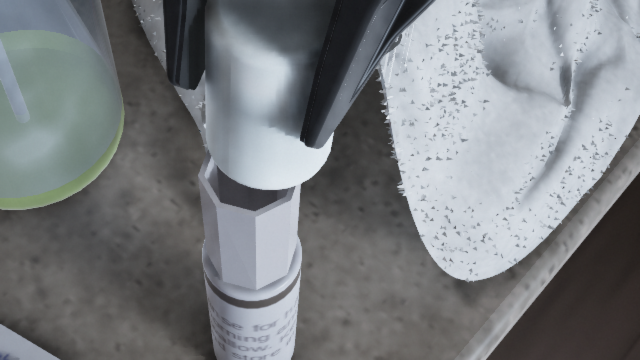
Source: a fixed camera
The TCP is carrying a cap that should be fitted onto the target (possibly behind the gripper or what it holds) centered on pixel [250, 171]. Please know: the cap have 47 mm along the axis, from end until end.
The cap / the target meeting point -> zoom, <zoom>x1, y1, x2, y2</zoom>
<zoom>90, 0, 410, 320</zoom>
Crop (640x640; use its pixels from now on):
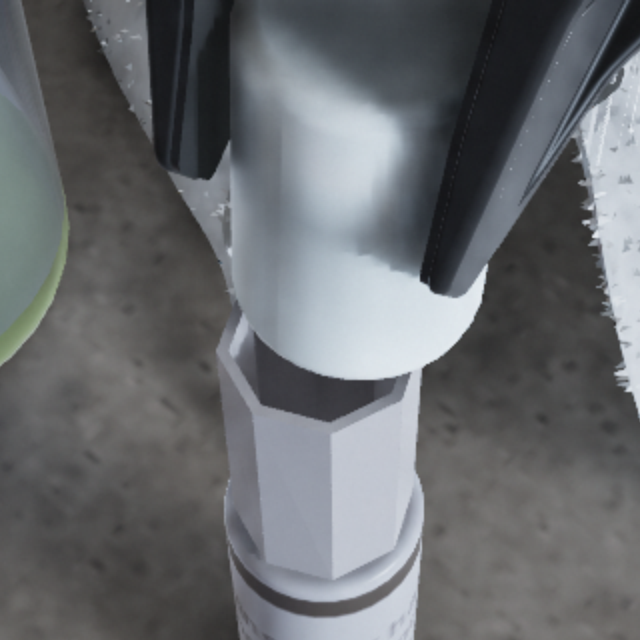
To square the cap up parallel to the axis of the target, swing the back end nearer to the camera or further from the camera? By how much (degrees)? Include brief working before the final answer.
Lower end at [357, 283]
30 mm back along its center line: [371, 119]
If it were straight, that would be at [359, 135]
The difference has a component of 16.3 px further from the camera
At about 7.62 px/mm, that's 16.3 / 7.62 = 2.1 mm
Its back end leans asin(2.1 / 30) = 4° that way, so its lower end points nearer to the camera
=> Nearer, 4°
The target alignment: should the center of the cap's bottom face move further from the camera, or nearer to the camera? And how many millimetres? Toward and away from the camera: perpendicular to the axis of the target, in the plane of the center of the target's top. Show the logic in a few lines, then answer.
Lower end at [357, 283], target at [320, 342]
Gap along the axis ≈ 2.5 mm
Pushed straight on, it lands at [357, 294]
Its miss has a component of 47.9 px further from the camera
Scale that way ≈ 7.17 px/mm
Offset = 47.9 / 7.17 = 6.7 mm
=> Nearer, 6.7 mm
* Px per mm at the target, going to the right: 8.4
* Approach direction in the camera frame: [-0.05, 0.49, 0.87]
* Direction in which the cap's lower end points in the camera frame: [-0.09, 0.55, 0.83]
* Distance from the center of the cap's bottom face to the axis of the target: 8.0 mm
